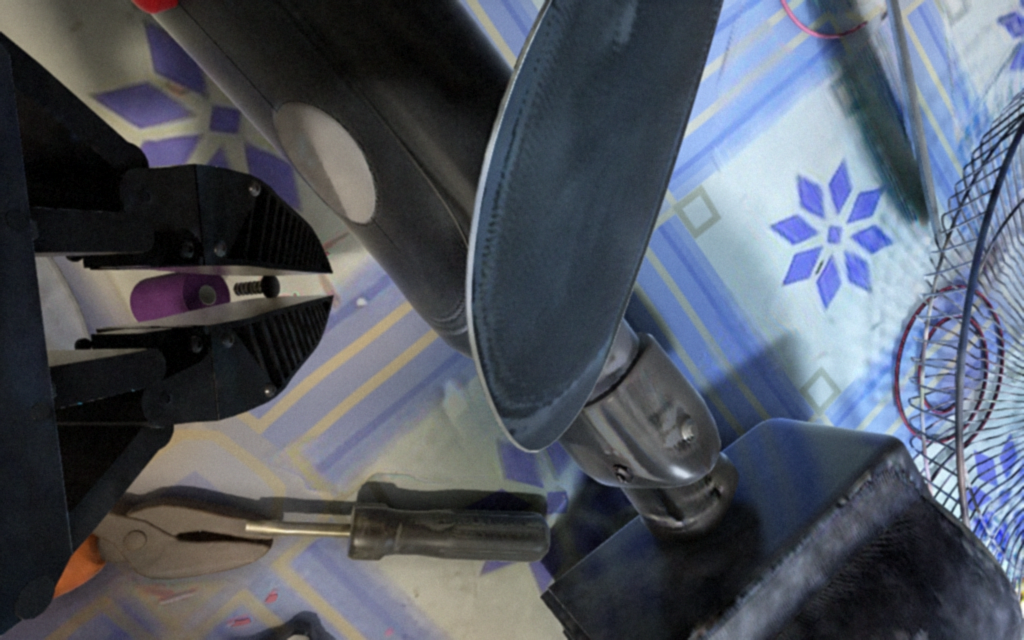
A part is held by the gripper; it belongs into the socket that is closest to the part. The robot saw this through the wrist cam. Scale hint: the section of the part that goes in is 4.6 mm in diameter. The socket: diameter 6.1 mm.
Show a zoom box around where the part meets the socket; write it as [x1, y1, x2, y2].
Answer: [170, 240, 300, 370]
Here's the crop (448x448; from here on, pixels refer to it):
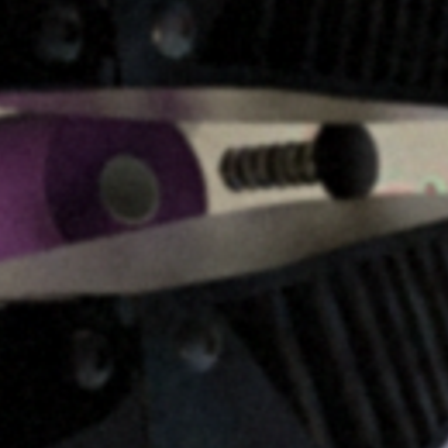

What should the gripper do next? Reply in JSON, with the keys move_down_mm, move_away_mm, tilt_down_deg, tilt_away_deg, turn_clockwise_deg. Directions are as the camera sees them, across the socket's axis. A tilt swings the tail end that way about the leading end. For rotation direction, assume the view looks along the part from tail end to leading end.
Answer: {"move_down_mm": 0.3, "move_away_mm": -3.0, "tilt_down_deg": -4, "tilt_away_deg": -6, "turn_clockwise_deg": 0}

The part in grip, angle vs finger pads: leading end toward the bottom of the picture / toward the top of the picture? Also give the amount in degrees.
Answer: 4 degrees down

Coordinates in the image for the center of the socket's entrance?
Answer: (130, 190)

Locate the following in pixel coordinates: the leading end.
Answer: (217, 171)

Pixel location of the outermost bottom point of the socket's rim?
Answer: (138, 221)

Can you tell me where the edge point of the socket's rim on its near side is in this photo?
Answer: (104, 195)

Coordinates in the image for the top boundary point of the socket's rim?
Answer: (121, 159)

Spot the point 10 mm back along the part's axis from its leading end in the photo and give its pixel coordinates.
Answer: (308, 163)

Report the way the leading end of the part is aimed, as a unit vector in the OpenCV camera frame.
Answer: [-0.98, 0.07, 0.20]

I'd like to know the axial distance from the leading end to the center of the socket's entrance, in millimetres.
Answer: 8.1

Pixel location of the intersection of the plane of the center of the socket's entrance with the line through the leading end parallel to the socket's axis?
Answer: (153, 183)

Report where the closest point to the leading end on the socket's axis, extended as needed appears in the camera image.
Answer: (194, 178)

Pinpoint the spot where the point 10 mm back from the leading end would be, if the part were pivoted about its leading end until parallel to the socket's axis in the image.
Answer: (298, 156)
